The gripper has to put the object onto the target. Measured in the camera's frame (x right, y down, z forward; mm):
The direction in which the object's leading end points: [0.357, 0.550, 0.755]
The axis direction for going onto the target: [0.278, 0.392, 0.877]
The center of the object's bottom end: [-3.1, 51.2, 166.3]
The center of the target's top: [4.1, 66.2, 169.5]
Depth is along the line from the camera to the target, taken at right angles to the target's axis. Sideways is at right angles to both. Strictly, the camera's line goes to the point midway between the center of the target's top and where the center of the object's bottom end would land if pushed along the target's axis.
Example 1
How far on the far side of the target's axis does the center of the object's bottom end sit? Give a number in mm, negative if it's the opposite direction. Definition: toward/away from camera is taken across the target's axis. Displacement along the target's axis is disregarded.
7.9
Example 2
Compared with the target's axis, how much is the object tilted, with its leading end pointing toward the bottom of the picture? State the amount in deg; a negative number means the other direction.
9
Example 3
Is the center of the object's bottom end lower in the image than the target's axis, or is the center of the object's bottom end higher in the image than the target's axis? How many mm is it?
Higher, 10.6 mm
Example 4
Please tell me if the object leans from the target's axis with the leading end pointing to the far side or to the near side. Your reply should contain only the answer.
Near side
